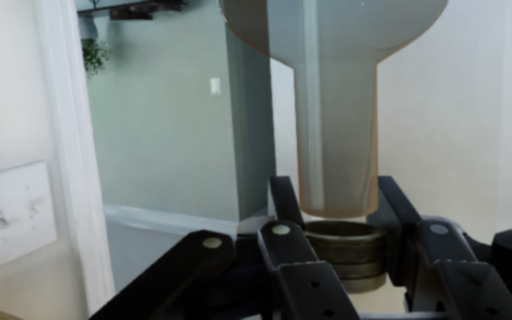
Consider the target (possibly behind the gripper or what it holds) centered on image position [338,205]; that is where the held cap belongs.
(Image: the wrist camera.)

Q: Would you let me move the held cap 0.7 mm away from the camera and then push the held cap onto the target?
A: Not yet. Swing the held cap's back end 3 deg right and 9 deg away from the camera, pivoting on its leading end. Then make that move, and push it straight on.
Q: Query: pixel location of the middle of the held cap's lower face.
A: (338, 228)
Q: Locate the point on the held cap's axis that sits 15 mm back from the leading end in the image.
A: (337, 273)
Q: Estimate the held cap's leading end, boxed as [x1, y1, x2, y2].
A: [291, 219, 387, 239]
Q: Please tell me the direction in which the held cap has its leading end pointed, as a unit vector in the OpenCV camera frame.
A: [0.01, -1.00, -0.07]
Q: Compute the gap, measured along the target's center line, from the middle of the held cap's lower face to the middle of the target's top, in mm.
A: 7.3 mm
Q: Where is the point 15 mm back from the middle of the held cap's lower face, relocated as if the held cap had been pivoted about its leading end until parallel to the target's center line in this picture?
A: (339, 270)
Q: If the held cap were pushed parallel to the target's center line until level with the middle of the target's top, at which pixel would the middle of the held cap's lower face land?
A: (337, 206)
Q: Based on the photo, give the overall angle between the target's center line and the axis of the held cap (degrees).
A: 10 deg
